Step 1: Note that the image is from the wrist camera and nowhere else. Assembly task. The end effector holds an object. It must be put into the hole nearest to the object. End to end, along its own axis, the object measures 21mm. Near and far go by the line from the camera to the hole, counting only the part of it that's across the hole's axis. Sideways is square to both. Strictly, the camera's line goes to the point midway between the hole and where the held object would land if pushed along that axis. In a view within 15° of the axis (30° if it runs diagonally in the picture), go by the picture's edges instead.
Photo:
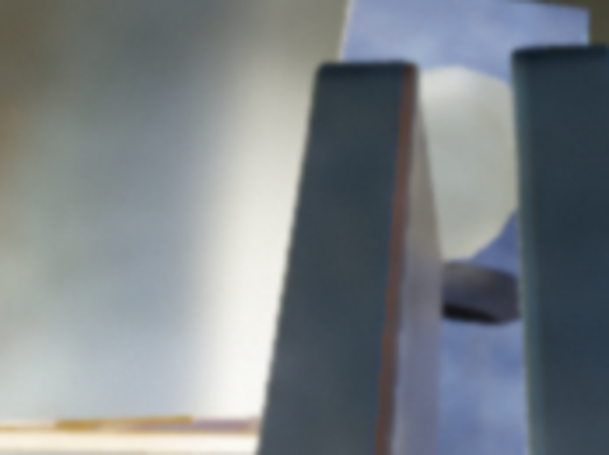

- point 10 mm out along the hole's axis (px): (463, 251)
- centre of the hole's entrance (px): (447, 289)
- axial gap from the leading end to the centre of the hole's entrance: 7.7 mm

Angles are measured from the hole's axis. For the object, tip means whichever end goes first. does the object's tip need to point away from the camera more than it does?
yes

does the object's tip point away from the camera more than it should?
no
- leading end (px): (439, 257)

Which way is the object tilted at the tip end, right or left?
Right

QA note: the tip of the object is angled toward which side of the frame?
Right
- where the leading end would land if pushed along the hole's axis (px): (429, 286)
